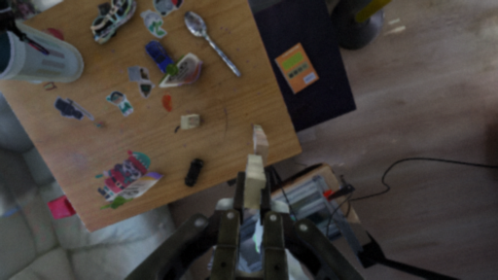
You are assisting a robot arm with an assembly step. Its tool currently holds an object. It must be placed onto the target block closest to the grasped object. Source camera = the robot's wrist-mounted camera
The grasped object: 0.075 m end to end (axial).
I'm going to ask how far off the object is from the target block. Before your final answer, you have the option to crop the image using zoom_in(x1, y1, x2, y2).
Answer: zoom_in(210, 100, 310, 200)
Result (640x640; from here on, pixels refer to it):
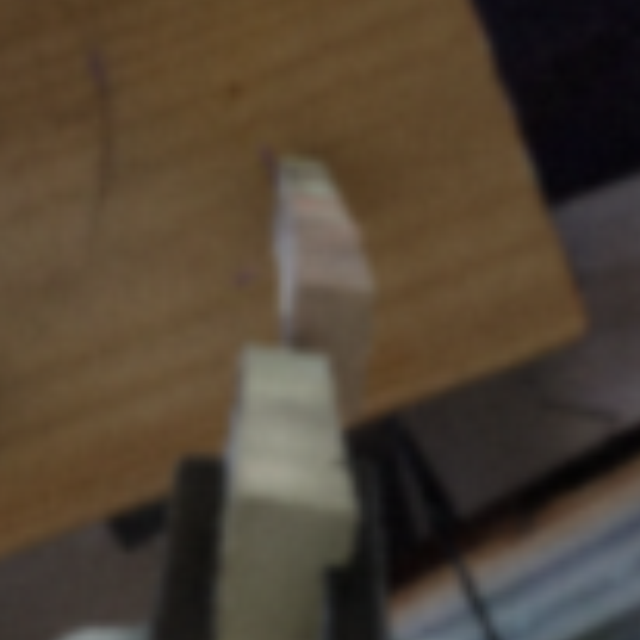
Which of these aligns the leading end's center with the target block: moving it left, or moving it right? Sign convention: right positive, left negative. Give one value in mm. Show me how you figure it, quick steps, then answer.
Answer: Leading end at (274, 414), target block at (328, 354)
Gap along the axis ≈ 3.2 mm
Pushed straight on, it lands at (274, 408)
Its miss has a component of 57.2 px left
Scale that way ≈ 5.47 px/mm
Offset = 57.2 / 5.47 = 10.5 mm
Final answer: 10.5
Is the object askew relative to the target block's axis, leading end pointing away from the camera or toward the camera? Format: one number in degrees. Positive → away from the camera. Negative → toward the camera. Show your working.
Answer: If it were straight, the object would be seen about 18° from end-on
It's seen about 17° from end-on
Its rear end leans 18 - 17 = 1° toward the camera, so its leading end points away from the camera
Final answer: 1
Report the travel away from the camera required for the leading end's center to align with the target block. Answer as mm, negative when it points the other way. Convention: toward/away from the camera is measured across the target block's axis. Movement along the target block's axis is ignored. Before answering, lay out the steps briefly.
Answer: Leading end at (274, 414), target block at (328, 354)
Gap along the axis ≈ 3.2 mm
Pushed straight on, it lands at (274, 408)
Its miss has a component of 51.5 px away from the camera
Scale that way ≈ 5.26 px/mm
Offset = 51.5 / 5.26 = 9.8 mm
Final answer: -9.8
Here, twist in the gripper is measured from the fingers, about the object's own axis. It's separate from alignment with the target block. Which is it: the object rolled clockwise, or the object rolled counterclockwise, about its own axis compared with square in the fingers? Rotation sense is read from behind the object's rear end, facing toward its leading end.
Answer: Clockwise
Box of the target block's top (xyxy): [279, 282, 378, 424]
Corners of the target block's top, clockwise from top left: (293, 282), (378, 291), (361, 424), (279, 415)
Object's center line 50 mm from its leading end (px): (275, 522)
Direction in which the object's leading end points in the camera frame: [0.02, -0.17, 0.99]
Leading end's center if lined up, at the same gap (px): (329, 359)
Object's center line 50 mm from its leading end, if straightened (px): (272, 528)
